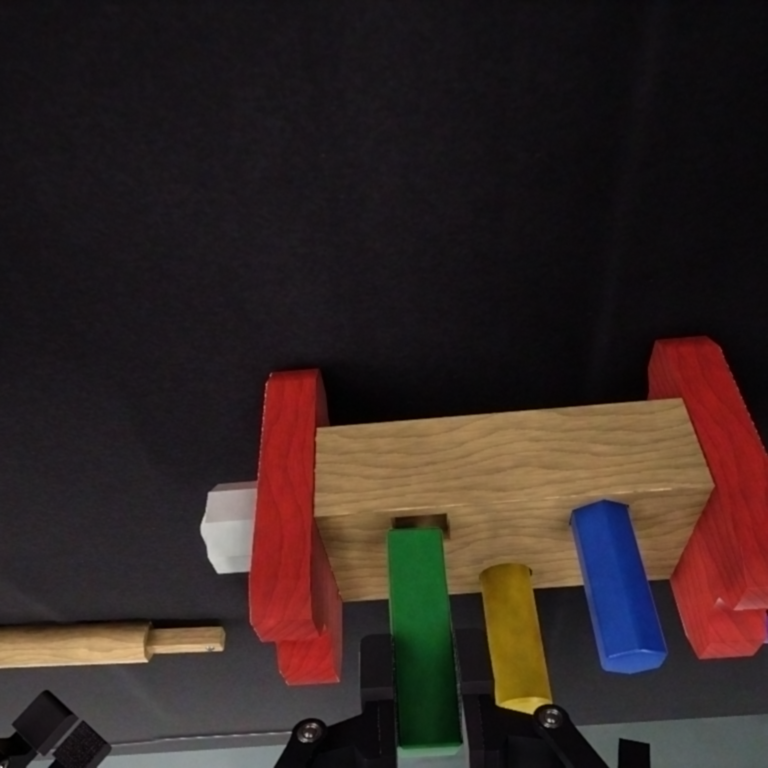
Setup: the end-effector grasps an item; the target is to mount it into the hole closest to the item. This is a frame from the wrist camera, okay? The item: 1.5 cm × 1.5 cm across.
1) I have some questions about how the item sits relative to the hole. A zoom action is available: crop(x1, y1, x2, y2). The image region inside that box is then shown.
crop(270, 430, 570, 730)
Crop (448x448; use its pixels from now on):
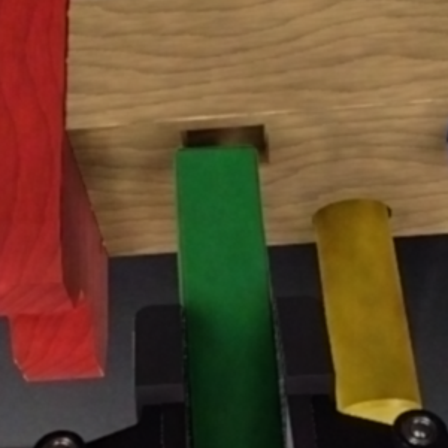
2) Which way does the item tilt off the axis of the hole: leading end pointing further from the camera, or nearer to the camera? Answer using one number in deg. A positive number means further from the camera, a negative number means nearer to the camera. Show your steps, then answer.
If it were straight, the item would be seen about 62° from end-on
It's seen about 68° from end-on
Its tail end leans 68 - 62 = 6° further from the camera, so its leading end points nearer to the camera
=> -6
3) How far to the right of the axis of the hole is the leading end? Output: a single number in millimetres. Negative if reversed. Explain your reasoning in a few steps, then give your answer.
Leading end at (213, 160), hole at (225, 148)
Gap along the axis ≈ 3.5 mm
Pushed straight in, it lands at (212, 143)
Its miss has a component of 12.7 px to the left
Scale that way ≈ 5.29 px/mm
Offset = 12.7 / 5.29 = 2.4 mm
=> -2.4
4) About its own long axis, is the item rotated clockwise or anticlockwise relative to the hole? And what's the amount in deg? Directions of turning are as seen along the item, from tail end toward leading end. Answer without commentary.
5° clockwise
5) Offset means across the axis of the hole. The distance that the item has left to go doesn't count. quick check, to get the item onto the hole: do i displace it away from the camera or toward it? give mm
away from the camera, 2.2 mm
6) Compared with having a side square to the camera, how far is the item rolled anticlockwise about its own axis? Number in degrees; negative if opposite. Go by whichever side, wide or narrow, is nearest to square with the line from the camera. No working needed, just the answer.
-4
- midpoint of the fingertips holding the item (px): (230, 347)
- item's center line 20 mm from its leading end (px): (222, 267)
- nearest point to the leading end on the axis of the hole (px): (227, 165)
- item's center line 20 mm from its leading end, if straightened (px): (220, 263)
